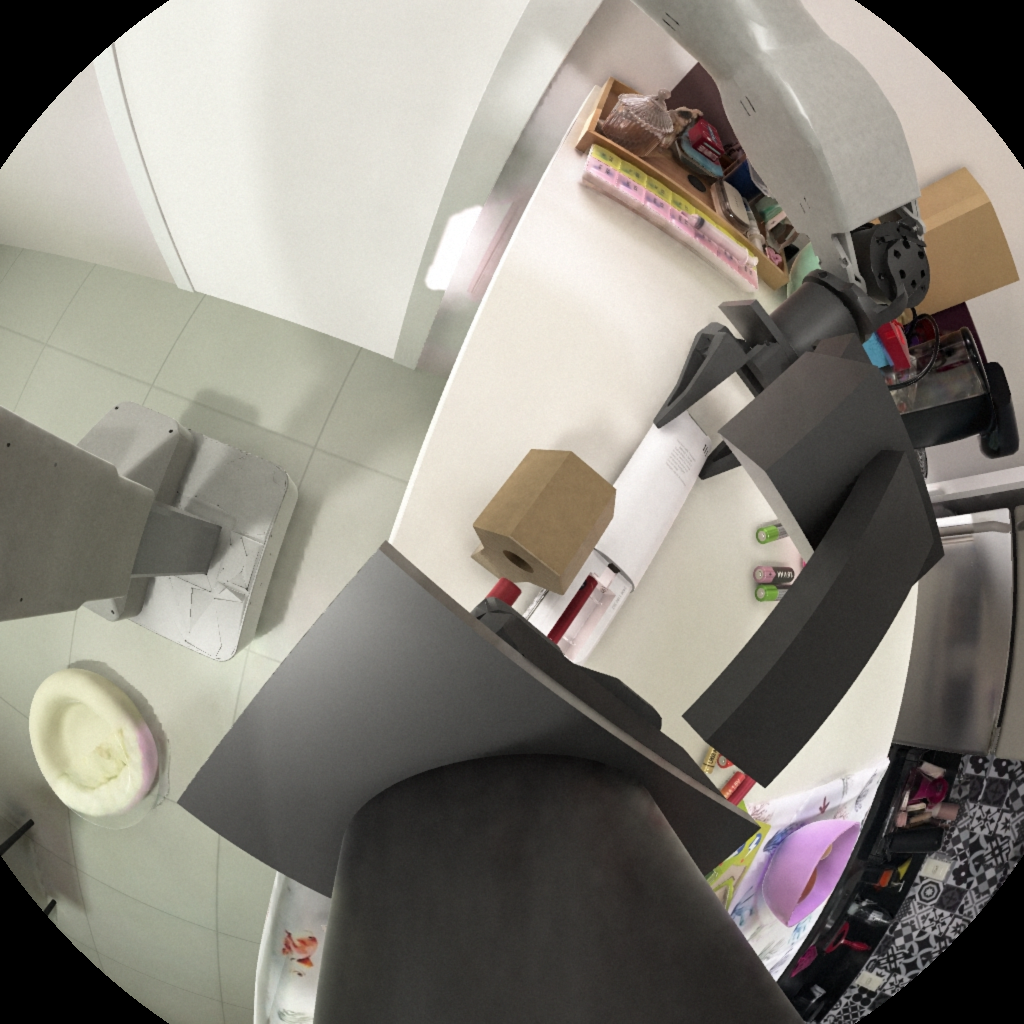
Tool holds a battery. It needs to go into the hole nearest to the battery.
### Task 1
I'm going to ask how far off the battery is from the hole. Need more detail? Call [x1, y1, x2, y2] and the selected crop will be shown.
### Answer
[480, 500, 580, 600]
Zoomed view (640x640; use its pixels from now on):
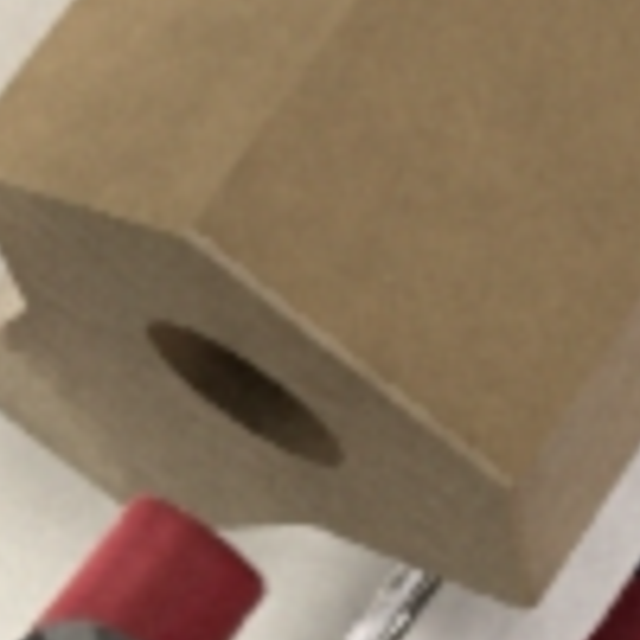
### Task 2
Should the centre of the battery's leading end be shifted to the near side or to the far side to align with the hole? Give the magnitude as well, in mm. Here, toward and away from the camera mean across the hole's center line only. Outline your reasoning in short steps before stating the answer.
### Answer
Leading end at (207, 536), hole at (245, 395)
Gap along the axis ≈ 10.0 mm
Pushed straight in, it lands at (299, 406)
Its miss has a component of 21.6 px to the near side
Scale that way ≈ 3.79 px/mm
Offset = 21.6 / 3.79 = 5.7 mm
=> far side, 5.7 mm
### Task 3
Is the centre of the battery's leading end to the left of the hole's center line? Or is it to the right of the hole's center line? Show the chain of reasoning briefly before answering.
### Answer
Leading end at (207, 536), hole at (245, 395)
Gap along the axis ≈ 10.0 mm
Pushed straight in, it lands at (299, 406)
Its miss has a component of 50.2 px right
Scale that way ≈ 15.83 px/mm
Offset = 50.2 / 15.83 = 3.2 mm
=> right
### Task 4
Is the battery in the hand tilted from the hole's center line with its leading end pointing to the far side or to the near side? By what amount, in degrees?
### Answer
near side, 1°
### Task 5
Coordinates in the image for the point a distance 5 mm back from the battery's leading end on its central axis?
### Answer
(158, 600)
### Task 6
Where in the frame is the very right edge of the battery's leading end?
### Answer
(274, 587)
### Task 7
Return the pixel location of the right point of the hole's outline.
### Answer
(344, 464)
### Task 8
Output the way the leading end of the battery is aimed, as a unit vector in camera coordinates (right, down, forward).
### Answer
[0.60, -0.74, 0.30]
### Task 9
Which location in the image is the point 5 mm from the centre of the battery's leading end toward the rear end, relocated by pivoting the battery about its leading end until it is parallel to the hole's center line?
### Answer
(160, 602)
